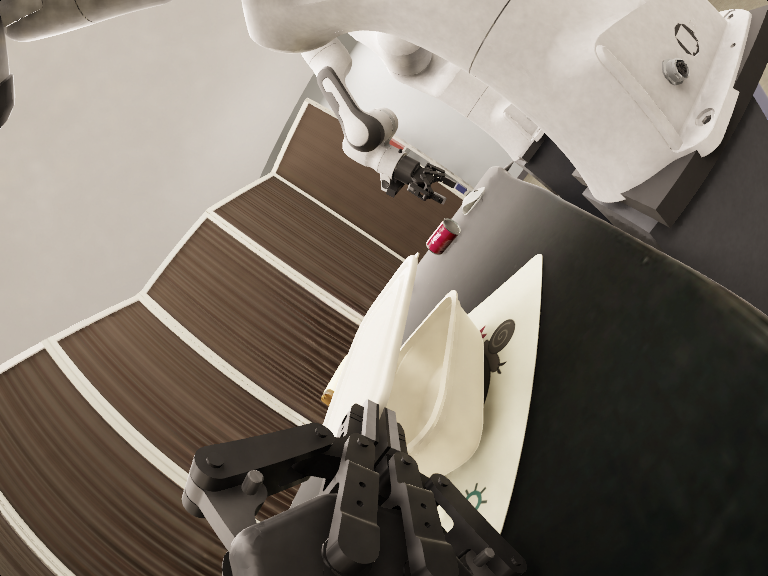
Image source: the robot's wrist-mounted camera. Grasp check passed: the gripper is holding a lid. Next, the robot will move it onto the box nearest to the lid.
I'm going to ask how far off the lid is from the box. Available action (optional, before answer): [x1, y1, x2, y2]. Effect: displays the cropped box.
[130, 136, 570, 576]
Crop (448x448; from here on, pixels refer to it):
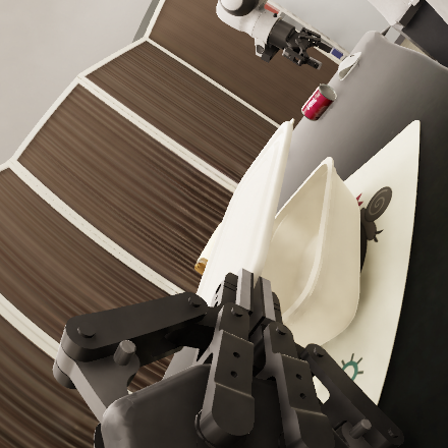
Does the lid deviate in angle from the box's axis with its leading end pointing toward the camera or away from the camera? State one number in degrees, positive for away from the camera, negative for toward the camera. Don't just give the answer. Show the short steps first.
If it were straight, the lid would be seen about 82° from end-on
It's seen about 78° from end-on
Its back end leans 82 - 78 = 4° toward the camera, so its leading end points away from the camera
Answer: 4
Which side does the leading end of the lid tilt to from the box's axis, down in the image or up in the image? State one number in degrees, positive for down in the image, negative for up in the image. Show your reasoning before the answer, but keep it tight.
Leading end at [244, 227]
10 mm back along its center line: [233, 221]
If it were straight, that would be at [233, 220]
The difference has a component of 1.4 px down in the image
At about 1.26 px/mm, that's 1.4 / 1.26 = 1.1 mm
Its back end leans asin(1.1 / 10) = 6° that way, so its leading end points up in the image
Answer: -6
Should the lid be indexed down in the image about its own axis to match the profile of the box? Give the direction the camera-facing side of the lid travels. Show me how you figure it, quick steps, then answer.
Across its leading end, its midline runs from [211, 334] to [265, 155]
Matched to the box, that would run from [220, 328] to [259, 164]
So it's rolled about 8° down in the image
Answer: No
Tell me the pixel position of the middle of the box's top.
[281, 247]
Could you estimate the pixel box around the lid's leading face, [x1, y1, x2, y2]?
[184, 110, 299, 350]
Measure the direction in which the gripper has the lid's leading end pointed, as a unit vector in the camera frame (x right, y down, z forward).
[0.86, 0.48, 0.15]
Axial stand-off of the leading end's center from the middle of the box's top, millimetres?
34.5 mm
